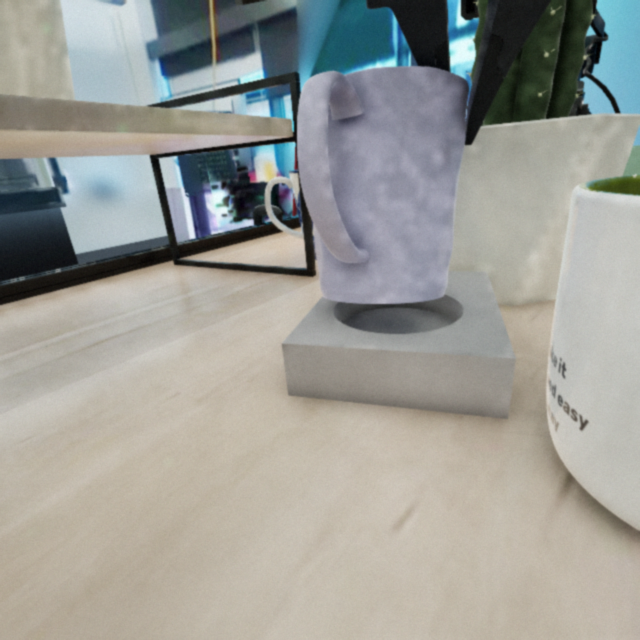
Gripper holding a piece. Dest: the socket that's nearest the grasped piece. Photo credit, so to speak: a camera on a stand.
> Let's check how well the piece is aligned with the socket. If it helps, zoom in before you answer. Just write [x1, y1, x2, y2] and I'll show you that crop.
[210, 0, 550, 340]
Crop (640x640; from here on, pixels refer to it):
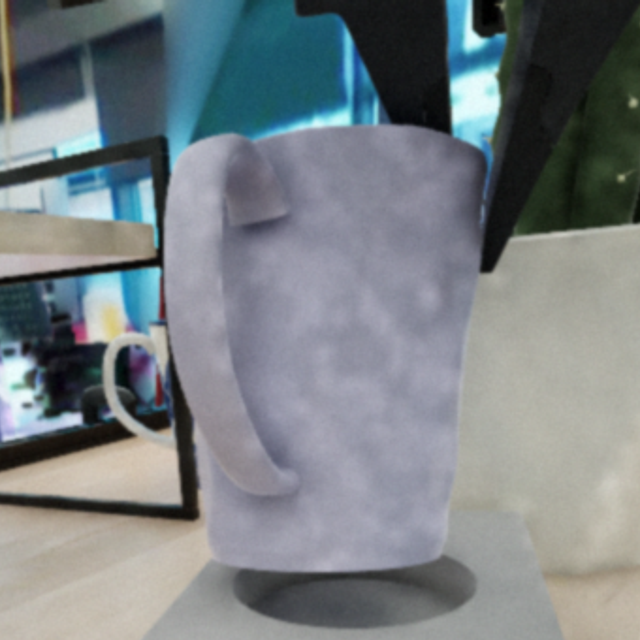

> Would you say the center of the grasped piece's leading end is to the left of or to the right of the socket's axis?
Left

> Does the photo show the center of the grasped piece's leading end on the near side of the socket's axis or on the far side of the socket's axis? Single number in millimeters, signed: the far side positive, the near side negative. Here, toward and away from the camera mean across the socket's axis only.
2

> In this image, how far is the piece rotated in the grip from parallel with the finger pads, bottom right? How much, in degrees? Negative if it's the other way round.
1

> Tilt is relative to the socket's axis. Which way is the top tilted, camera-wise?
Away from the camera.

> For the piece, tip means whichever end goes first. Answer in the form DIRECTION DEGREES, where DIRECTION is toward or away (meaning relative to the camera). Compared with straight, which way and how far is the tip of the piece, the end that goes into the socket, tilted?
toward 11

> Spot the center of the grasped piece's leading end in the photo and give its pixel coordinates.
[323, 553]

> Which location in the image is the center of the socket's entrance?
[350, 578]

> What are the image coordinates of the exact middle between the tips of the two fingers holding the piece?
[466, 273]

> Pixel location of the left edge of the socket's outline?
[232, 580]

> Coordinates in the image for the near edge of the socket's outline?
[353, 628]

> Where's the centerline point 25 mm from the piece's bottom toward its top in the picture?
[323, 470]

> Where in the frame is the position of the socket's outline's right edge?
[475, 577]

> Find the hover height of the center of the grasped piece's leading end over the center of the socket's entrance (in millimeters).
8 mm

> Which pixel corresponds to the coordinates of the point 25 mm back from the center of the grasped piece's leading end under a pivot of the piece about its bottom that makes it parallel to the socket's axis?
[322, 472]

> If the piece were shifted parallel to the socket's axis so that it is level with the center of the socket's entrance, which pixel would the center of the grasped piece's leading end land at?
[324, 577]
